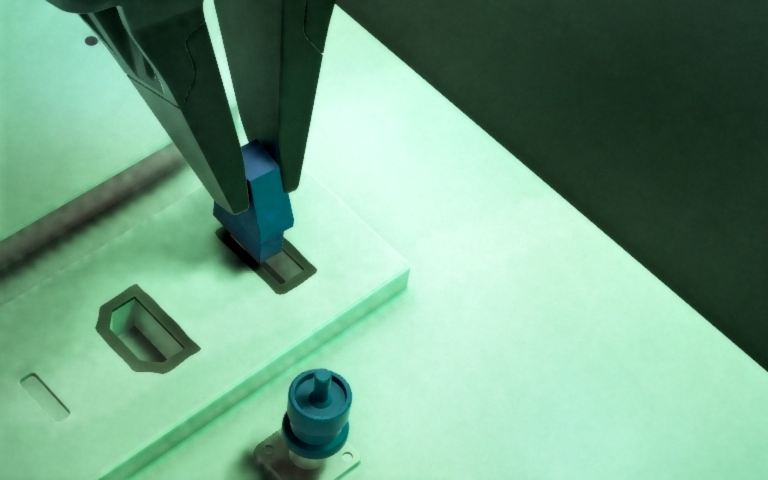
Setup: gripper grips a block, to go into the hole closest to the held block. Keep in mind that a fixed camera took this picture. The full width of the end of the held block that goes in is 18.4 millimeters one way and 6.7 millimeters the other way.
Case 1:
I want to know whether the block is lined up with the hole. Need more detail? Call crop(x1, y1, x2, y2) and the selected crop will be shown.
crop(120, 140, 340, 360)
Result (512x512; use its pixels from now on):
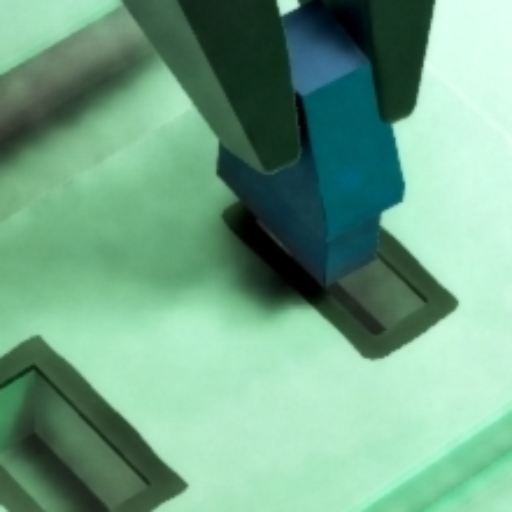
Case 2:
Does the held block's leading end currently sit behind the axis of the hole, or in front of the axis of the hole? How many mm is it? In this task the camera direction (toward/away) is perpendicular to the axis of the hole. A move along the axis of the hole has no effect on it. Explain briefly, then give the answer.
Leading end at (295, 216), hole at (340, 259)
Gap along the axis ≈ 3.1 mm
Pushed straight in, it lands at (294, 235)
Its miss has a component of 20.2 px away from the viewer
Scale that way ≈ 7.73 px/mm
Offset = 20.2 / 7.73 = 2.6 mm
Answer: 2.6 mm behind
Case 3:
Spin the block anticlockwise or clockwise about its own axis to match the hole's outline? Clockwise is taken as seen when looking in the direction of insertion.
anticlockwise
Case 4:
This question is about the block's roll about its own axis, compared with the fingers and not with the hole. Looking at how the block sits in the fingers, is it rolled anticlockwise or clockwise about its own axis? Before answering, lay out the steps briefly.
Across its leading end, its midline runs from (269, 231) to (322, 202)
Square in the fingers, that would run from (267, 228) to (324, 205)
So it's rolled about 6° anticlockwise
Answer: anticlockwise
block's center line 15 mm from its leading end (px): (303, 119)
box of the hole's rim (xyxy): [250, 183, 431, 338]
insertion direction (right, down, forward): [-0.10, 0.62, 0.78]
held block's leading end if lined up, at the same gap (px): (341, 240)
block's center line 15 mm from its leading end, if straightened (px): (302, 121)
